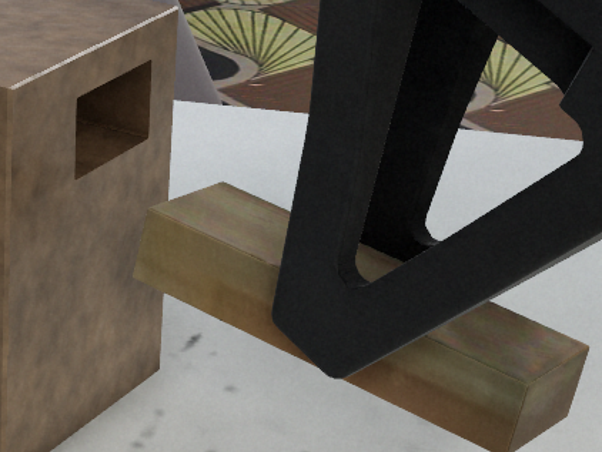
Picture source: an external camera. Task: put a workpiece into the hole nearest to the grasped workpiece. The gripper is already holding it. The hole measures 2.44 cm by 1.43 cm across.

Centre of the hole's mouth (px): (113, 118)
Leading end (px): (177, 228)
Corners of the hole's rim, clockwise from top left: (76, 97), (152, 58), (148, 138), (74, 181)
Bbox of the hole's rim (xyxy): [74, 58, 152, 181]
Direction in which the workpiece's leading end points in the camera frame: [-0.78, -0.39, 0.49]
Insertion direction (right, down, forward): [-0.85, -0.24, 0.48]
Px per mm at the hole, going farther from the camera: 2.8
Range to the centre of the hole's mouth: 35.6 cm
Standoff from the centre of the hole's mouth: 1.65 cm

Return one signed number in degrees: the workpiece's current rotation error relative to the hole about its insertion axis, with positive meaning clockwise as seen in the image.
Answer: 5

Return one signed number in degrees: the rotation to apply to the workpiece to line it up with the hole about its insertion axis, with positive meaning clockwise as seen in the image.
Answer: -5

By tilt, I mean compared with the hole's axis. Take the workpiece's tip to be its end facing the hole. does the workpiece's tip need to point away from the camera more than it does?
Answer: no

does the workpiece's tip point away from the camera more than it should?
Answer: yes

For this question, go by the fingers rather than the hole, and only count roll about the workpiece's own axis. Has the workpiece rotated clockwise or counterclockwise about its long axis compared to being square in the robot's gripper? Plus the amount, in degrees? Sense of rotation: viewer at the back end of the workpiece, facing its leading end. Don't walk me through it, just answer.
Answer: 6° counterclockwise

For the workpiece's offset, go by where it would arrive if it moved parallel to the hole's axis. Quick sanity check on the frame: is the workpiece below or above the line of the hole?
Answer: Below

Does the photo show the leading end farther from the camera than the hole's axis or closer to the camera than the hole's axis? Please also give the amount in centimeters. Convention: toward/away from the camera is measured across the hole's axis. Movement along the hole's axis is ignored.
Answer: 0.07 cm closer
